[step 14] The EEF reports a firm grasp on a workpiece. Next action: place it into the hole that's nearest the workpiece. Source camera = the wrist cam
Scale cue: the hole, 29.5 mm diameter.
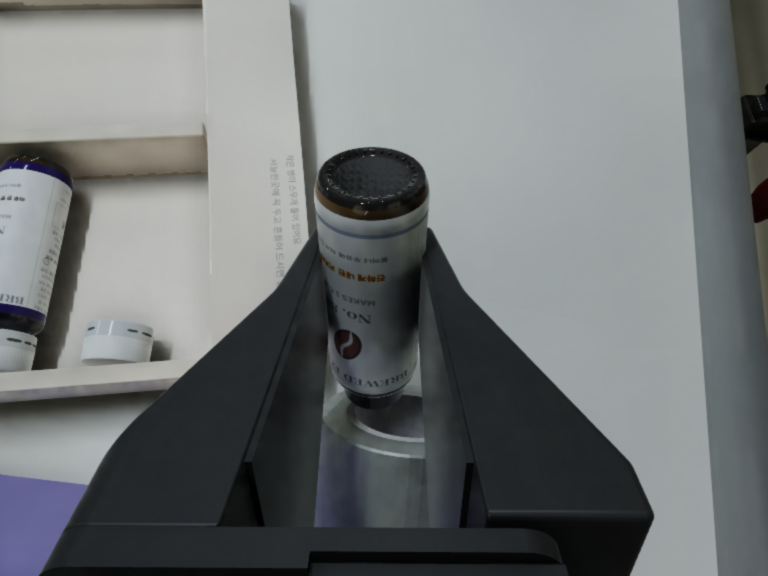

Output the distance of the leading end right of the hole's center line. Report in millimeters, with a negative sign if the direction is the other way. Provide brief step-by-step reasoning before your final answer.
Leading end at [373, 383], hole at [407, 414]
Gap along the axis ≈ 6.0 mm
Pushed straight in, it lands at [372, 403]
Its miss has a component of 36.0 px left
Scale that way ≈ 3.51 px/mm
Offset = 36.0 / 3.51 = 10.3 mm
Answer: -10.3
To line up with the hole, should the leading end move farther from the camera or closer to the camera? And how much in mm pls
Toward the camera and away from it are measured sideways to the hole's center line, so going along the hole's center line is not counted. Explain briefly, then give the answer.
Leading end at [373, 383], hole at [407, 414]
Gap along the axis ≈ 6.0 mm
Pushed straight in, it lands at [372, 403]
Its miss has a component of 8.1 px farther from the camera
Scale that way ≈ 1.36 px/mm
Offset = 8.1 / 1.36 = 6.0 mm
Answer: closer, 6.0 mm
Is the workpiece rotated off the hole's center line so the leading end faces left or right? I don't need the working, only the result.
right
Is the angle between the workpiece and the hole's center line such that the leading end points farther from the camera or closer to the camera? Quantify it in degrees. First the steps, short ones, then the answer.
If it were straight, the workpiece would be seen about 70° from end-on
It's seen about 37° from end-on
Its tail end leans 70 - 37 = 33° closer to the camera, so its leading end points farther from the camera
Answer: farther, 33°
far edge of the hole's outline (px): [407, 395]
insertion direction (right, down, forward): [-0.07, 0.98, 0.17]
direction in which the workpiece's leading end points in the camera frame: [-0.01, 0.73, 0.69]
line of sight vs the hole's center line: 67°
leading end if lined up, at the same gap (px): [409, 394]
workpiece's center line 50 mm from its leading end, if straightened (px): [386, 209]
